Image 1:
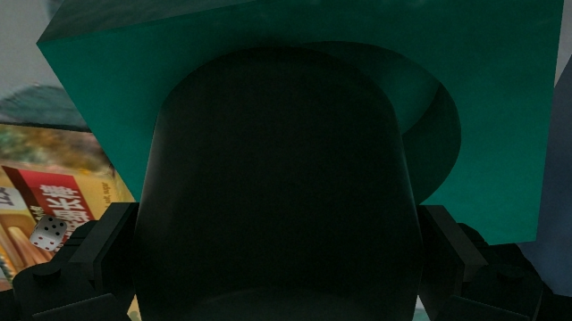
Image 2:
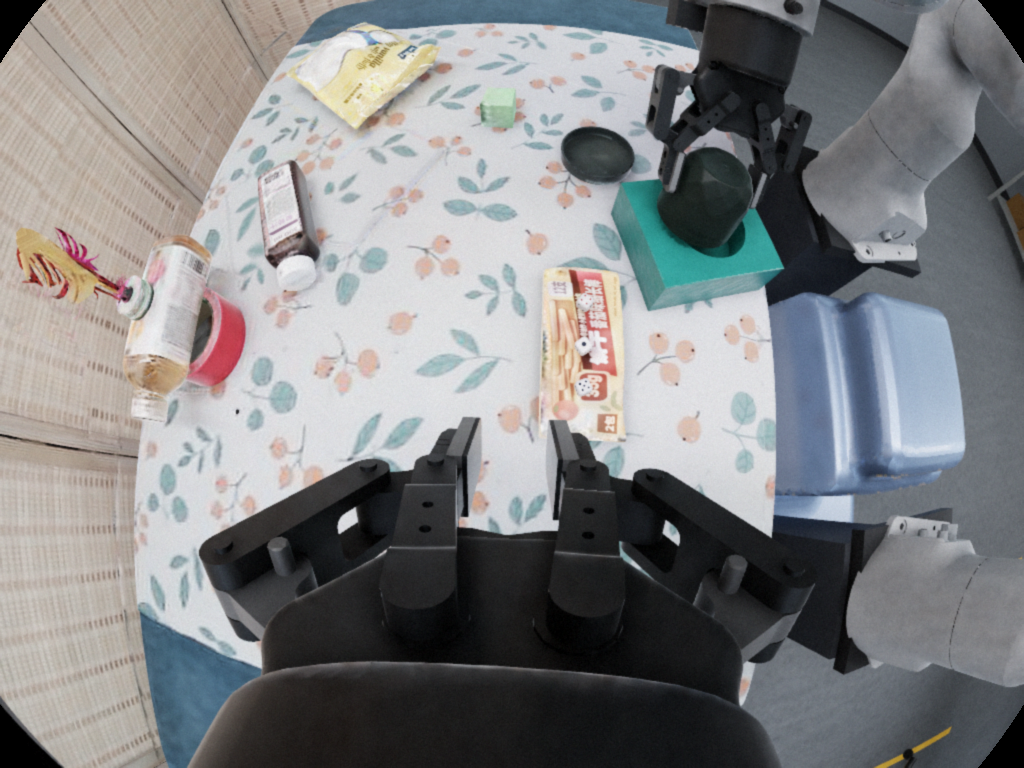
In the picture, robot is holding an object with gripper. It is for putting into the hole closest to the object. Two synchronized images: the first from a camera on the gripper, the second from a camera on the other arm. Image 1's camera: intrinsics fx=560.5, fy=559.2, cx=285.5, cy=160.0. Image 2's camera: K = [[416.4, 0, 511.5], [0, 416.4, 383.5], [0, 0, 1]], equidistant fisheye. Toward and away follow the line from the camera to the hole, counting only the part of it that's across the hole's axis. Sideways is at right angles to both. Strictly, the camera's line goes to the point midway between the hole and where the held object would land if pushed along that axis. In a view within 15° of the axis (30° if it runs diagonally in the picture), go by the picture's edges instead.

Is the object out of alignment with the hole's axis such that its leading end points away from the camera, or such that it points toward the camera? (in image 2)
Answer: Toward
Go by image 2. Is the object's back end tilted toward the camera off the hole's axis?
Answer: No
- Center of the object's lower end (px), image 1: (277, 156)
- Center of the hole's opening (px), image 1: (329, 150)
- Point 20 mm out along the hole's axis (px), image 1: (330, 197)
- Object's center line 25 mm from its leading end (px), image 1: (277, 213)
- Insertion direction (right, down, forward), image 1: [0.04, -0.70, 0.71]
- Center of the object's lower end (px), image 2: (694, 215)
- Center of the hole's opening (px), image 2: (708, 221)
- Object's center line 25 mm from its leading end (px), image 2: (705, 198)
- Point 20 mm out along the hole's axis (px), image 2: (716, 209)
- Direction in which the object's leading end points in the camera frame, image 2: [-0.05, 0.29, 0.96]
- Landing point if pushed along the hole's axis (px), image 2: (693, 217)
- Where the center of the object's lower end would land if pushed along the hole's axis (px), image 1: (278, 145)
